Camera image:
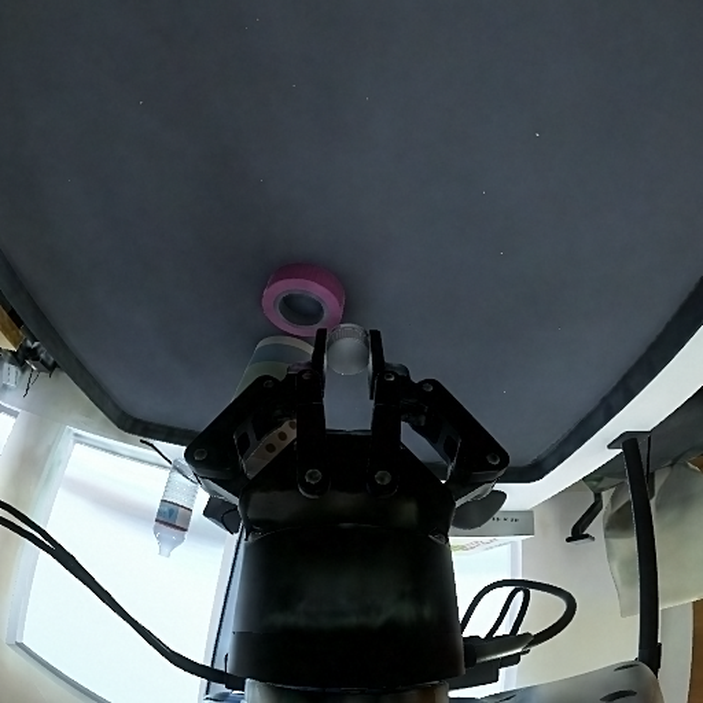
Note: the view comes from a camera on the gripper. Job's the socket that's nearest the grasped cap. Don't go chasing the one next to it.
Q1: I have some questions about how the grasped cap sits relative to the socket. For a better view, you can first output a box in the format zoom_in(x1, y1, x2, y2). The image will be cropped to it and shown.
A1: zoom_in(240, 220, 480, 460)
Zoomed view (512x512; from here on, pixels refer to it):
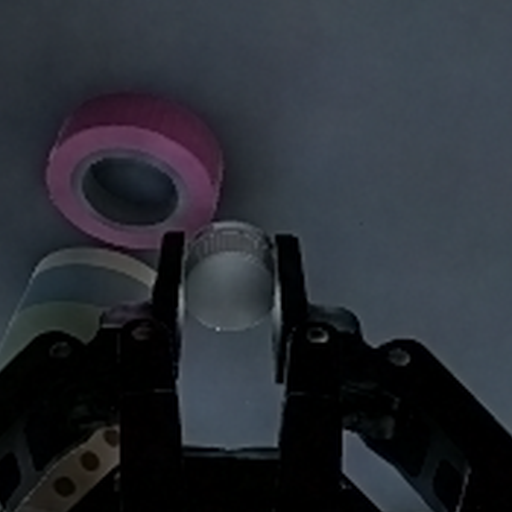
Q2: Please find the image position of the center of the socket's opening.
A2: [129, 193]
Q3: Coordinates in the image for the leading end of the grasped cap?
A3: [230, 262]
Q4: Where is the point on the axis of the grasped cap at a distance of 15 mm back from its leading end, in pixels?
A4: [230, 291]
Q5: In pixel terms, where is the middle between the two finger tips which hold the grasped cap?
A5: [230, 261]
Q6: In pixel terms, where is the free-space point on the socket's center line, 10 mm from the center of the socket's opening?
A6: [122, 218]
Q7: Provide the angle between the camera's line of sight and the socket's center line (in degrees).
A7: 48°
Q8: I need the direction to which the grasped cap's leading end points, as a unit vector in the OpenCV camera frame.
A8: [-0.01, -0.54, 0.84]
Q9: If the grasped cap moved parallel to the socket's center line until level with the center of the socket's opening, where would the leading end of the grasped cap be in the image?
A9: [236, 219]
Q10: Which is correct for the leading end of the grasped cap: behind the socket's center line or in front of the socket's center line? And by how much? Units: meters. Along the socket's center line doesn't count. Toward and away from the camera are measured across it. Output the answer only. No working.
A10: behind, 0.0015 m
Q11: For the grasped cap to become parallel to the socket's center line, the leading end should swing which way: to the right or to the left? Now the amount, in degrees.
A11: right, 3°
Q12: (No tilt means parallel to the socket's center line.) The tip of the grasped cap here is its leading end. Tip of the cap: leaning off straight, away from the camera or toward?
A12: Away
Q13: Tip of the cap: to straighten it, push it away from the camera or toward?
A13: Toward
